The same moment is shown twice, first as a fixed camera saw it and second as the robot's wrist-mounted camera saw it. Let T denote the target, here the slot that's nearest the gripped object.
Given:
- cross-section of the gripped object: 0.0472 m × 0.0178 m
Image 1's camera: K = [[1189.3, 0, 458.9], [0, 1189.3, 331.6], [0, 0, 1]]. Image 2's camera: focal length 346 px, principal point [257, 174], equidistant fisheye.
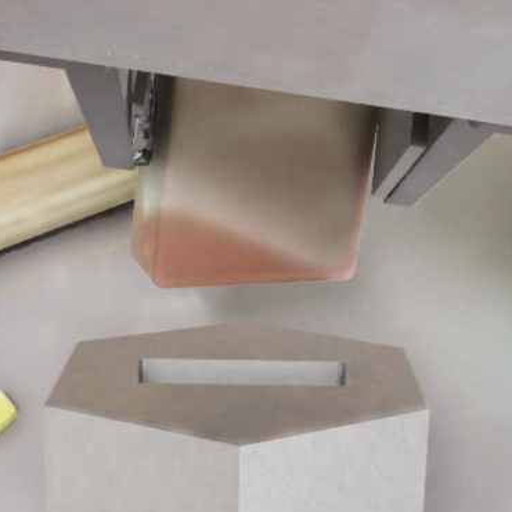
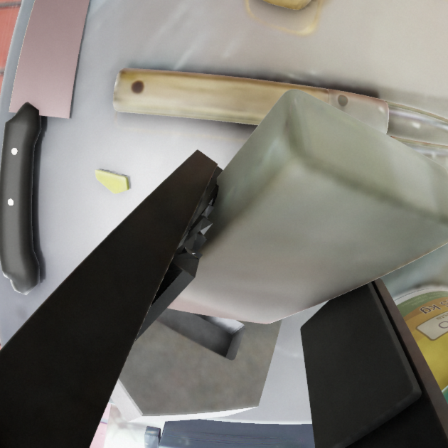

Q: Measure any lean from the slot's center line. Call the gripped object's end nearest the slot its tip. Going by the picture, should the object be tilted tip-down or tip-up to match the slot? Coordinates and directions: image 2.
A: tip-down

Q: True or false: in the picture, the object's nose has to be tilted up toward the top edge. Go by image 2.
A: False

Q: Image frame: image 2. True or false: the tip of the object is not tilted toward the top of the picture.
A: False

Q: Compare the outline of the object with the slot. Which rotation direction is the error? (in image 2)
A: Counterclockwise

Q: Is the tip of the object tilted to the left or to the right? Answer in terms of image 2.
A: The tip is tilted to the left.

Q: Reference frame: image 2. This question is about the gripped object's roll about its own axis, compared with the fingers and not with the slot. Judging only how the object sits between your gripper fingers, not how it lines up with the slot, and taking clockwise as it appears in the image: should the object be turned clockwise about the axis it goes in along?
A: Yes

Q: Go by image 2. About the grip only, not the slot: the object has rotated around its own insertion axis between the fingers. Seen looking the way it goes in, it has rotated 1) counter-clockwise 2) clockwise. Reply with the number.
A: 1

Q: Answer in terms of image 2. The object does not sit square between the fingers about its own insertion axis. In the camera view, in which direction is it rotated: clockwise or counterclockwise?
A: Counterclockwise
